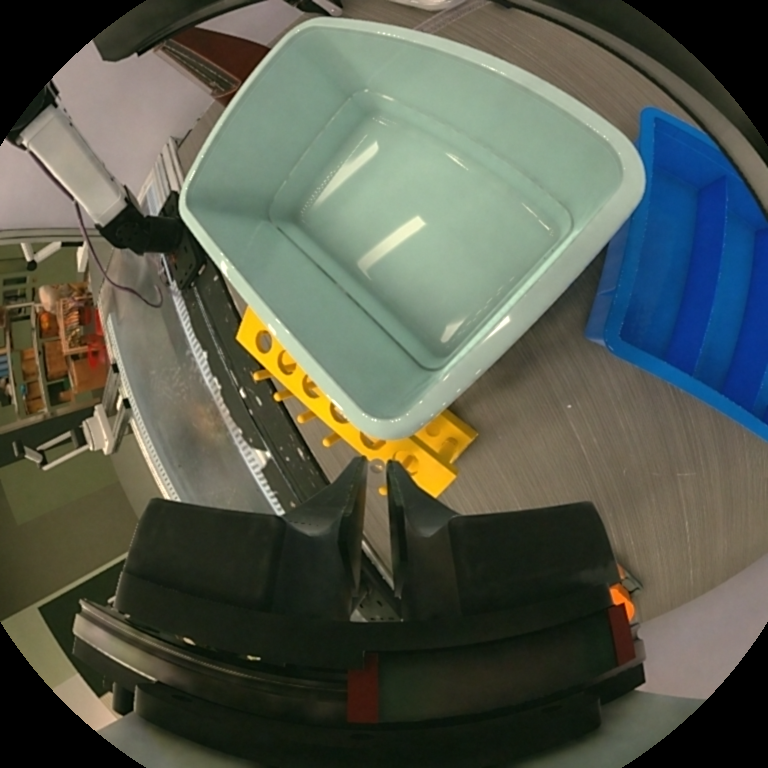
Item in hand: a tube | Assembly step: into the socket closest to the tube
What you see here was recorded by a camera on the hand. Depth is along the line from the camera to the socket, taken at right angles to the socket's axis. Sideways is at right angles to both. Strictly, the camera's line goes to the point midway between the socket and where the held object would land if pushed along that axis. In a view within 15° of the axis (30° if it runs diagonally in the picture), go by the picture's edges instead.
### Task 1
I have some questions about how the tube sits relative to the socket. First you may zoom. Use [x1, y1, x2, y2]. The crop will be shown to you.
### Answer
[320, 400, 460, 540]
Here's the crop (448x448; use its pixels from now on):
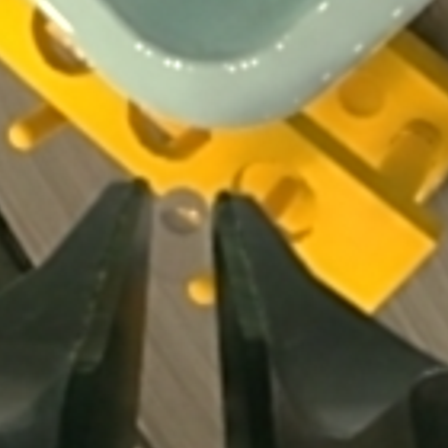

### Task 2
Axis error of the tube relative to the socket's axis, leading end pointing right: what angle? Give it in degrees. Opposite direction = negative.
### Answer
-4

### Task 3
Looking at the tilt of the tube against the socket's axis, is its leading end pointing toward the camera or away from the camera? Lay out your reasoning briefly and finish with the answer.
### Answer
If it were straight, the tube would be seen about 37° from end-on
It's seen about 4° from end-on
Its tail end leans 37 - 4 = 33° toward the camera, so its leading end points away from the camera
So: away
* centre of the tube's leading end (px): [182, 211]
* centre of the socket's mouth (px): [273, 204]
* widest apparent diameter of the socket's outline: 93 px
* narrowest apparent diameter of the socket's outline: 78 px
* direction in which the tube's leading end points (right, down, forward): [-0.02, 0.20, 0.98]
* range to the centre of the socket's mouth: 23.4 cm
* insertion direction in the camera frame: [0.40, -0.20, 0.89]
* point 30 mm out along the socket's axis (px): [222, 265]
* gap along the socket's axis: 18.6 mm
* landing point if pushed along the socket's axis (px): [216, 178]
